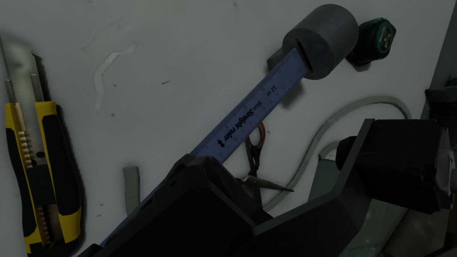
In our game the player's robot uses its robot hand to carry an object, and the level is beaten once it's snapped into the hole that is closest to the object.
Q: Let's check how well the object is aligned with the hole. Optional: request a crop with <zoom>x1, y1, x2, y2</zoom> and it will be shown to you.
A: <zoom>220, 10, 350, 140</zoom>
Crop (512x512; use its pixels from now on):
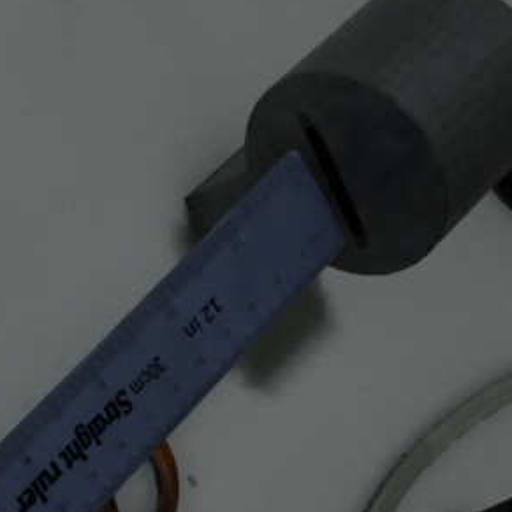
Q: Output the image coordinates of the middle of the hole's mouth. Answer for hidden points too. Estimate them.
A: (335, 183)
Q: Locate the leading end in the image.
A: (322, 196)
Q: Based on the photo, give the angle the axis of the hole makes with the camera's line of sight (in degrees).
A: 48.4
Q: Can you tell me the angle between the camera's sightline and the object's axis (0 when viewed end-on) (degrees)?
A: 51.1
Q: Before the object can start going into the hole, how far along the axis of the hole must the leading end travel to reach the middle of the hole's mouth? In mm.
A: 4.3 mm
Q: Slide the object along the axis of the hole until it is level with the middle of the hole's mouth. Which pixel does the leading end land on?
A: (332, 186)
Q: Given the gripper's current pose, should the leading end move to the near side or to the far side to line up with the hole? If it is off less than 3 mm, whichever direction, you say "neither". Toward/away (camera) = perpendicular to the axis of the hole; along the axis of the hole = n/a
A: neither
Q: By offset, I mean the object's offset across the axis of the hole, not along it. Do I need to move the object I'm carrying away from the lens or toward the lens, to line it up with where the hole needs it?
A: I need to move it toward the lens.
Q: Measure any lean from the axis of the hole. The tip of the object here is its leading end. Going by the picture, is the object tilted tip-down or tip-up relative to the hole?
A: tip-up
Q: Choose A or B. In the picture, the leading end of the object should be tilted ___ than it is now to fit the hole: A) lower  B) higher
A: A
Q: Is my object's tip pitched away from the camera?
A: No.
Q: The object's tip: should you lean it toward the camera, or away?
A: away
